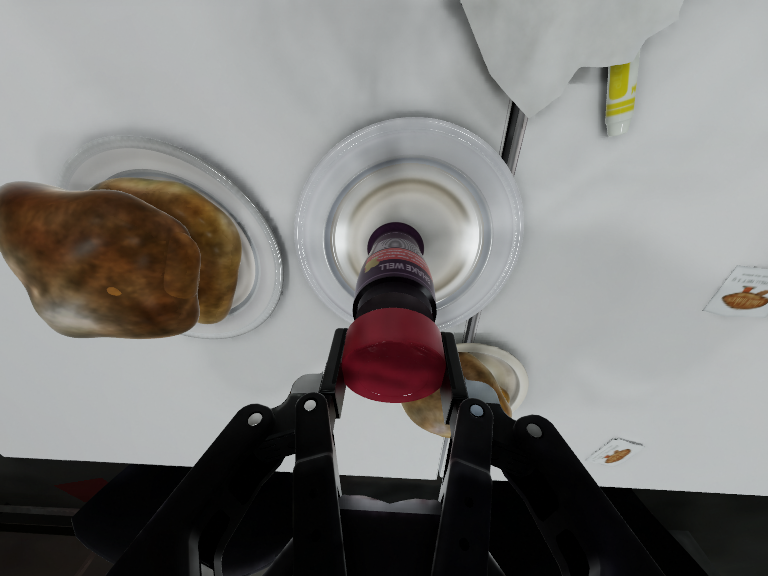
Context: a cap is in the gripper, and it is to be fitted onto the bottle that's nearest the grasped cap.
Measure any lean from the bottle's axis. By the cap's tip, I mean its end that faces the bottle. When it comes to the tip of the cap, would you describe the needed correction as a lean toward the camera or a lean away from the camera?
Away
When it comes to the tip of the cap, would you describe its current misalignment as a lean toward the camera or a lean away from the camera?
Toward
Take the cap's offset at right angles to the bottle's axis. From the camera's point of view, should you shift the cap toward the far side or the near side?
The near side
